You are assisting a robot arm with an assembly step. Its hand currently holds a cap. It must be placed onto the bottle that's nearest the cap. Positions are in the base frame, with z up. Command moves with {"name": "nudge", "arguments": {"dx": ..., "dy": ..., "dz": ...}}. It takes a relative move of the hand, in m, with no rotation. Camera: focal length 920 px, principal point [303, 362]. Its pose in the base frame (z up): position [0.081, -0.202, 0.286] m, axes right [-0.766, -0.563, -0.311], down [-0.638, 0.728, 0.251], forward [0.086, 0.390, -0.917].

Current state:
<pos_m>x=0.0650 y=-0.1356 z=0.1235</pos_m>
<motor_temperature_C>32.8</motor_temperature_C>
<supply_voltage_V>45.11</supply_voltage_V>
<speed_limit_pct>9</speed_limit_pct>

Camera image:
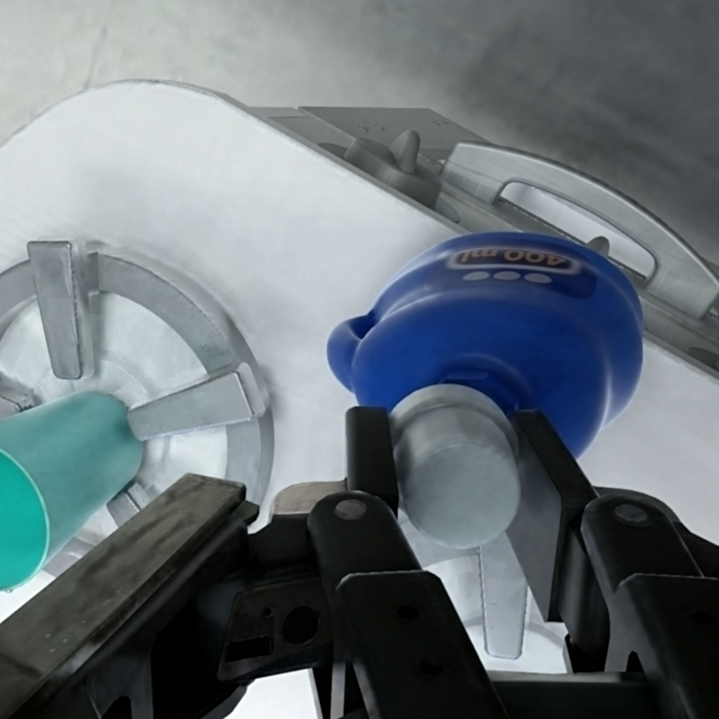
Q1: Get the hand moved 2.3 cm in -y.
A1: {"name": "nudge", "arguments": {"dx": 0.0000, "dy": -0.0230, "dz": 0.0000}}
